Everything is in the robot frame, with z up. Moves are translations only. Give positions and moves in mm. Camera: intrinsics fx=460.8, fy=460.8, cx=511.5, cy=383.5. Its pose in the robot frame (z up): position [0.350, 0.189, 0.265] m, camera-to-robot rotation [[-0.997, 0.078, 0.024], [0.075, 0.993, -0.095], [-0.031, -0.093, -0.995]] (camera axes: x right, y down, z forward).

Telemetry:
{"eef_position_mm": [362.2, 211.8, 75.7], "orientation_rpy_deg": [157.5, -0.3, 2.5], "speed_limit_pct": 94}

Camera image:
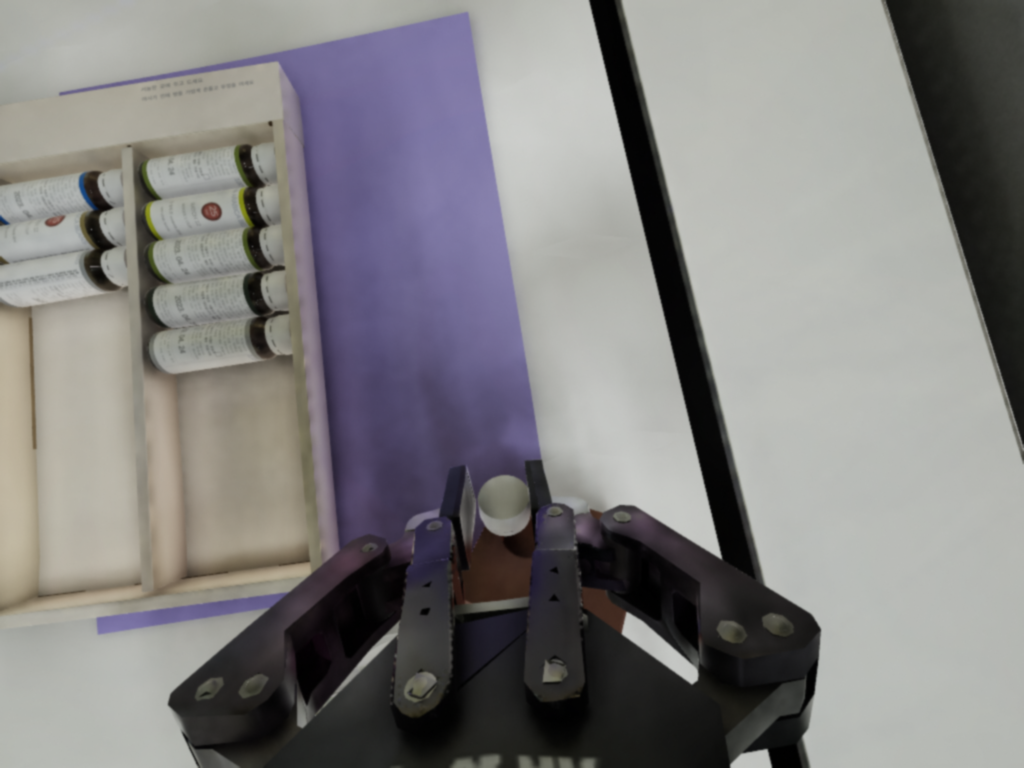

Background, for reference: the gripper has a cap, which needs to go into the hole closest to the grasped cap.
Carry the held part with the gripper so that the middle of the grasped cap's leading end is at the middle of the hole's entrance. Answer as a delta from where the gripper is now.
[-8.5, 9.4, -4.6]
